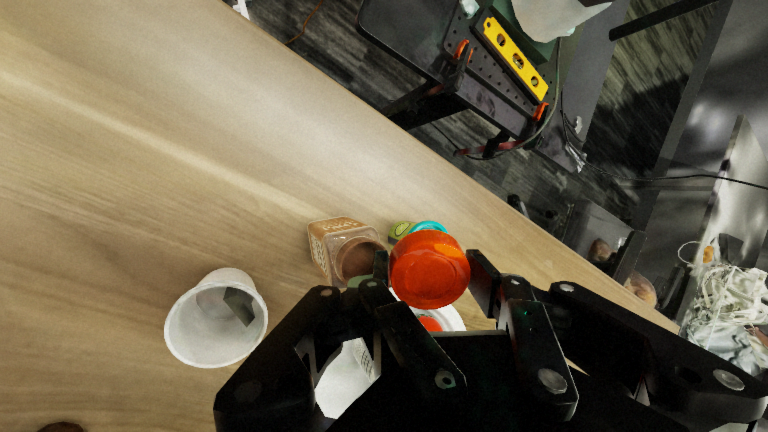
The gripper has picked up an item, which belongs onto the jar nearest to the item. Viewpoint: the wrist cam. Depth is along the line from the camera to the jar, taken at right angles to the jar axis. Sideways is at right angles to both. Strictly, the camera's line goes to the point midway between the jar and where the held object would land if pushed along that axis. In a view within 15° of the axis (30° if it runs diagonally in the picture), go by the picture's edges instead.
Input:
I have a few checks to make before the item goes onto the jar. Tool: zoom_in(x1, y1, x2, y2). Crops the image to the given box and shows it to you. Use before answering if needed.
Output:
zoom_in(290, 110, 500, 320)
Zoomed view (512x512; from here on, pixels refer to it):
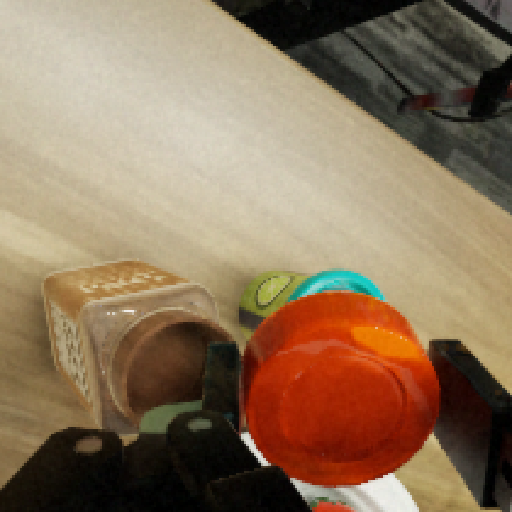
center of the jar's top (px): (184, 380)
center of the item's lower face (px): (331, 373)
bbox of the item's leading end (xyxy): [240, 290, 423, 448]
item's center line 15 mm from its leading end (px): (343, 410)
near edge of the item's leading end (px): (261, 322)
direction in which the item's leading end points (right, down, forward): [-0.04, -0.38, 0.92]
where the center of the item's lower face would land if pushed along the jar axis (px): (254, 336)
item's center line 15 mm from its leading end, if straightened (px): (369, 391)

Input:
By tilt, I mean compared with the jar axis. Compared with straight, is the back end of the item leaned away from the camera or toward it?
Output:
Toward the camera

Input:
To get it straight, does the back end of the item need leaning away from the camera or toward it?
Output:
Away from the camera

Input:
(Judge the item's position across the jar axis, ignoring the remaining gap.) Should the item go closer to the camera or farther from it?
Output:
Closer
